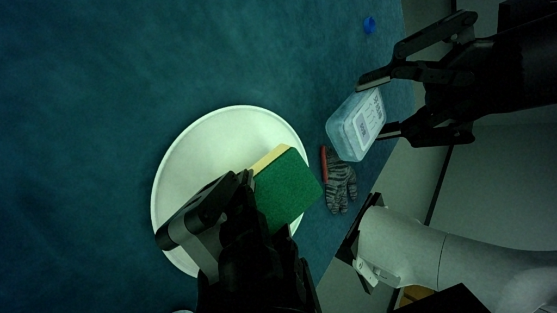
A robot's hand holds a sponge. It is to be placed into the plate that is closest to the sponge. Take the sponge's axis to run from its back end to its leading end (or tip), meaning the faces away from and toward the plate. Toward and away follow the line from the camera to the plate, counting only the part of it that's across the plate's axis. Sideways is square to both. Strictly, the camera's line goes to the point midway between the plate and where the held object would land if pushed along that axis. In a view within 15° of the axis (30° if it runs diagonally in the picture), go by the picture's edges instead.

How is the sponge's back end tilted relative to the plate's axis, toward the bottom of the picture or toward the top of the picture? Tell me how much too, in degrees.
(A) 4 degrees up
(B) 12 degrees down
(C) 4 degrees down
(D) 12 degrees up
B
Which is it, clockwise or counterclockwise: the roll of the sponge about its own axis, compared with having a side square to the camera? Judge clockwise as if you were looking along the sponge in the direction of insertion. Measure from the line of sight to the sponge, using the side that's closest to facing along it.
Clockwise
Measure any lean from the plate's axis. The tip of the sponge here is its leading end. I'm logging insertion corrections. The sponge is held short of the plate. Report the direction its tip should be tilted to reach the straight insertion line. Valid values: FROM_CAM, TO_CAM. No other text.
TO_CAM
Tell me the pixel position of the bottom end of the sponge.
x=261, y=193
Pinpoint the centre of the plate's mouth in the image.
x=253, y=192
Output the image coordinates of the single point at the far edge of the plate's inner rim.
x=303, y=211
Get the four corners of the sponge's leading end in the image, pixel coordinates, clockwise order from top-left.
x=200, y=205, x=282, y=141, x=309, y=184, x=240, y=245
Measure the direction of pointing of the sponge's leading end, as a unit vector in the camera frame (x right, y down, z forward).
[-0.38, -0.17, 0.91]
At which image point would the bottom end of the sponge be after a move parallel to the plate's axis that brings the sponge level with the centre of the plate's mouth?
x=252, y=190
